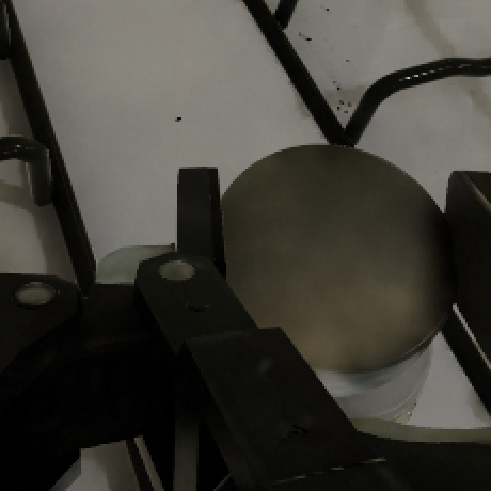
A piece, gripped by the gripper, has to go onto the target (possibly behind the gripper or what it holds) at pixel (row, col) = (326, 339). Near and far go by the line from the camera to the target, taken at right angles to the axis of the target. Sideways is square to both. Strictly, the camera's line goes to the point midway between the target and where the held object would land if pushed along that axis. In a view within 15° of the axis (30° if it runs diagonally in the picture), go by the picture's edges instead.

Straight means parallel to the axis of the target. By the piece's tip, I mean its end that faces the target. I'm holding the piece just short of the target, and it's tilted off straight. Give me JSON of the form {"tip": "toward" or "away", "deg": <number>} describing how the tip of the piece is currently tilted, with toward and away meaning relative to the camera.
{"tip": "away", "deg": 5.2}
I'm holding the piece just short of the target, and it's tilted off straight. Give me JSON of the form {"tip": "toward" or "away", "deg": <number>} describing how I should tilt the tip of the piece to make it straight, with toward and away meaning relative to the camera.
{"tip": "toward", "deg": 5.2}
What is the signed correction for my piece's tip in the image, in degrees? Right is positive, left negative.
-1.9°
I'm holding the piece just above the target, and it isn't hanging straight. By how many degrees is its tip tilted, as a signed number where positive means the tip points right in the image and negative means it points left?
1.9°
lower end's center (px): (321, 280)
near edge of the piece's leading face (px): (265, 378)
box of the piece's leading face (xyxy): [203, 177, 438, 397]
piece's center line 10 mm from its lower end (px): (330, 257)
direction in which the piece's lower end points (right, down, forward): [-0.05, 0.54, 0.84]
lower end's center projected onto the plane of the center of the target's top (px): (307, 306)
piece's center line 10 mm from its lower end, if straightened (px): (334, 254)
